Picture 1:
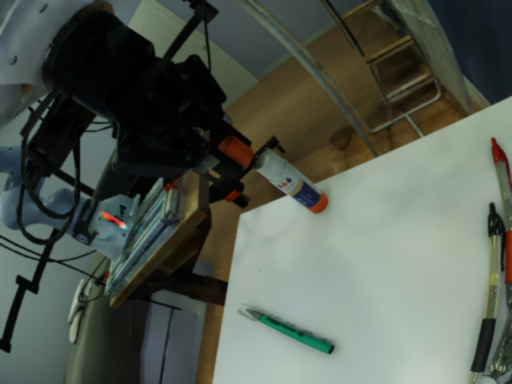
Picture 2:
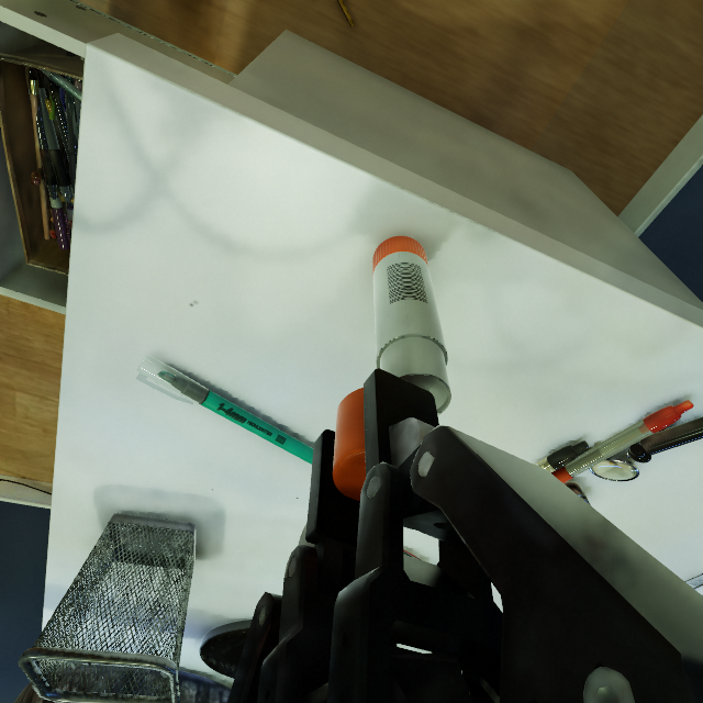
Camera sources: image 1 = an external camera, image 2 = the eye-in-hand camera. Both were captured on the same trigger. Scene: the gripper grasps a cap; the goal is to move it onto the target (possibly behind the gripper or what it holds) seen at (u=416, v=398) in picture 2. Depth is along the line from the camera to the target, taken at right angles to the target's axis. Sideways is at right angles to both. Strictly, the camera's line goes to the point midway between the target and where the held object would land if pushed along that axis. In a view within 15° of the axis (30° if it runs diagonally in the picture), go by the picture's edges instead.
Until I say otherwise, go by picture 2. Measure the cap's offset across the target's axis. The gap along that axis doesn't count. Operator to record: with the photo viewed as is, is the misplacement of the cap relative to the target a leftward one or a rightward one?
Leftward

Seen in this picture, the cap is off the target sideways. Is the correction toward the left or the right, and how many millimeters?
Toward the right, 13.1 mm

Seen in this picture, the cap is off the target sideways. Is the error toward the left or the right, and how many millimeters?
Toward the left, 13.1 mm

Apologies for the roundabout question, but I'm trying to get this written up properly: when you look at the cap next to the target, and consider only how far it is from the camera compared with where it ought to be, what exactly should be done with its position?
Move it farther from the camera

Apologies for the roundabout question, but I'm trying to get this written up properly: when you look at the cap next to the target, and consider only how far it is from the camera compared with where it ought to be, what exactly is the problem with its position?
It's too close to the camera

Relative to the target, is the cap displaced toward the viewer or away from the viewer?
Toward the viewer

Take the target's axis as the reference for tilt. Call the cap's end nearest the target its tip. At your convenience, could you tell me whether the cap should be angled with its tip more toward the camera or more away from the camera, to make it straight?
Toward

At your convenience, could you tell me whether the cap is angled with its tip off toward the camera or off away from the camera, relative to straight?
Away

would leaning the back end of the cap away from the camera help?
yes
